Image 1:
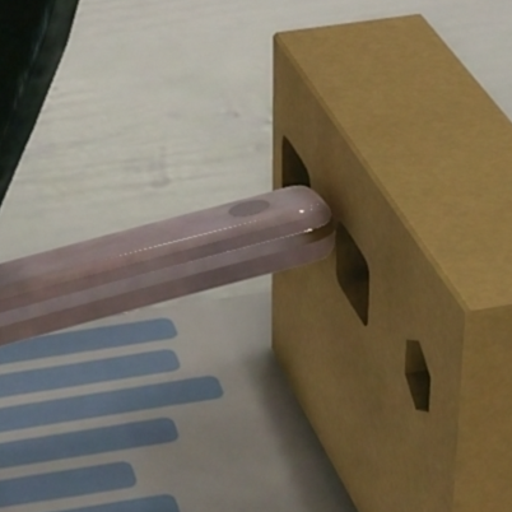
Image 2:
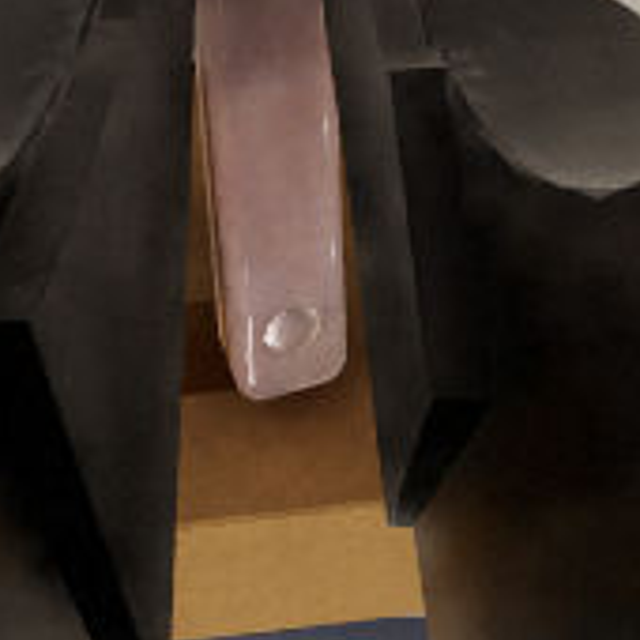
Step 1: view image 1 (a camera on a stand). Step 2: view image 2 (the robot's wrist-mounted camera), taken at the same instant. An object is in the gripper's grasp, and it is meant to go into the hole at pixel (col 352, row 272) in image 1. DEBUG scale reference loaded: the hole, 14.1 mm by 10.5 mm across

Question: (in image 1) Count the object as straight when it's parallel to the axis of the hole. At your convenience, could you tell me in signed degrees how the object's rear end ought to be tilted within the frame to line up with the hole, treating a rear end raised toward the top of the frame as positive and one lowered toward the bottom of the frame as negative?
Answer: +6°
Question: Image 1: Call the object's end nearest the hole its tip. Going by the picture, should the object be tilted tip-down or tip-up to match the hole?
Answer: tip-down
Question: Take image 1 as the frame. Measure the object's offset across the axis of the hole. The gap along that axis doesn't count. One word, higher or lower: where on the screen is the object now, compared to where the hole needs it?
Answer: higher
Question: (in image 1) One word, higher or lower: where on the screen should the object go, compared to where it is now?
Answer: lower
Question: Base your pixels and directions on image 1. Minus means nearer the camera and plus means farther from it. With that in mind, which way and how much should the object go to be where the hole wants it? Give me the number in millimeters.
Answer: -4.8 mm
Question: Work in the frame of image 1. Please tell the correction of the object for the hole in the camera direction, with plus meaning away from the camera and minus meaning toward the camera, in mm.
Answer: -4.8 mm
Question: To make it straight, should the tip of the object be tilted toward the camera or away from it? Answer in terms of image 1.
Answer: The tip should be tilted 6° away from the camera.
